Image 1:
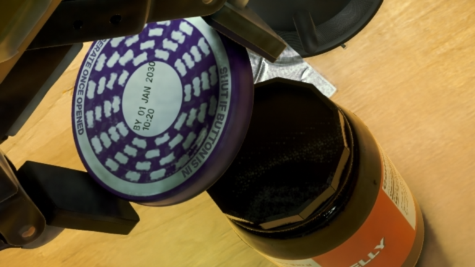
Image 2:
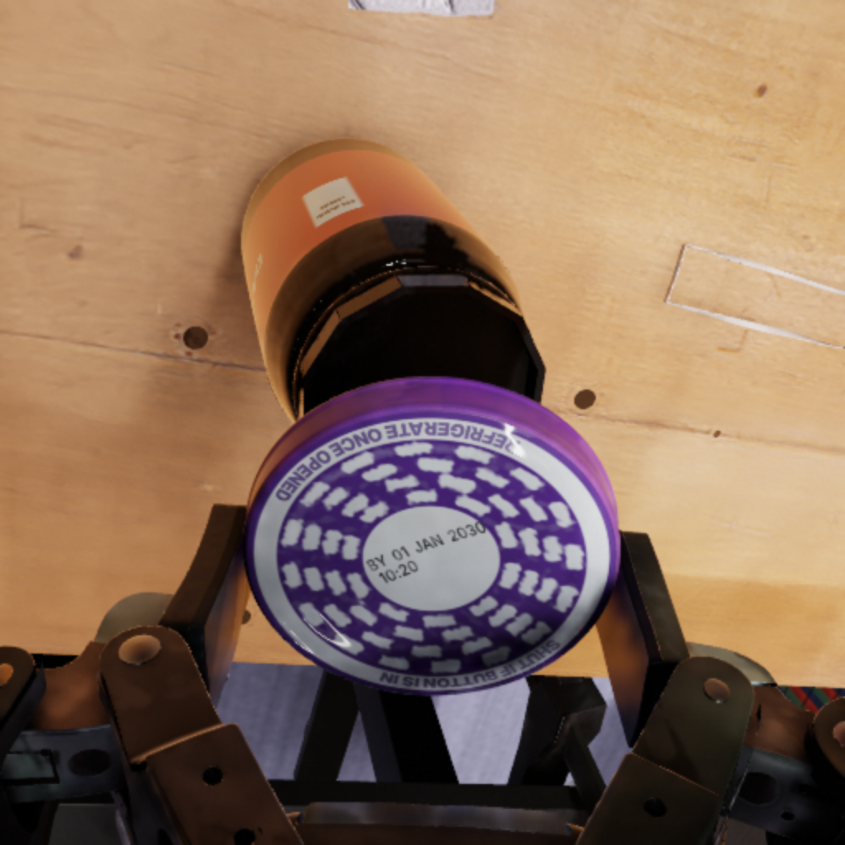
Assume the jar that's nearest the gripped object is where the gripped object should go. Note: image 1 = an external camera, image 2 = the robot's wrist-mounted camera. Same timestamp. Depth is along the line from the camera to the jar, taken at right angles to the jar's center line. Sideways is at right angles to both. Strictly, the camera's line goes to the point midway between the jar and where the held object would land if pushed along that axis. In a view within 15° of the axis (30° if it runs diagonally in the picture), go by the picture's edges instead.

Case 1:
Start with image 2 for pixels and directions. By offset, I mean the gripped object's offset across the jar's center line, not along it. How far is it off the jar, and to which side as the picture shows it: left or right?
10.5 mm to the left

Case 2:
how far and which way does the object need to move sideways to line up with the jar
10.5 mm right

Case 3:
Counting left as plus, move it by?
-10.5 mm

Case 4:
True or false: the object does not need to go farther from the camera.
False

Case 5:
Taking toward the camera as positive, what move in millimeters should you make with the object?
-9.3 mm

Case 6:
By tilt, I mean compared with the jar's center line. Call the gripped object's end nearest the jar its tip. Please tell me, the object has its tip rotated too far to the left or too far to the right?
Too far to the right.

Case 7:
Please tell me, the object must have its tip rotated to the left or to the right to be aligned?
To the left.

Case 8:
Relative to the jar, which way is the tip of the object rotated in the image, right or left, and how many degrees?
Right, 14 degrees
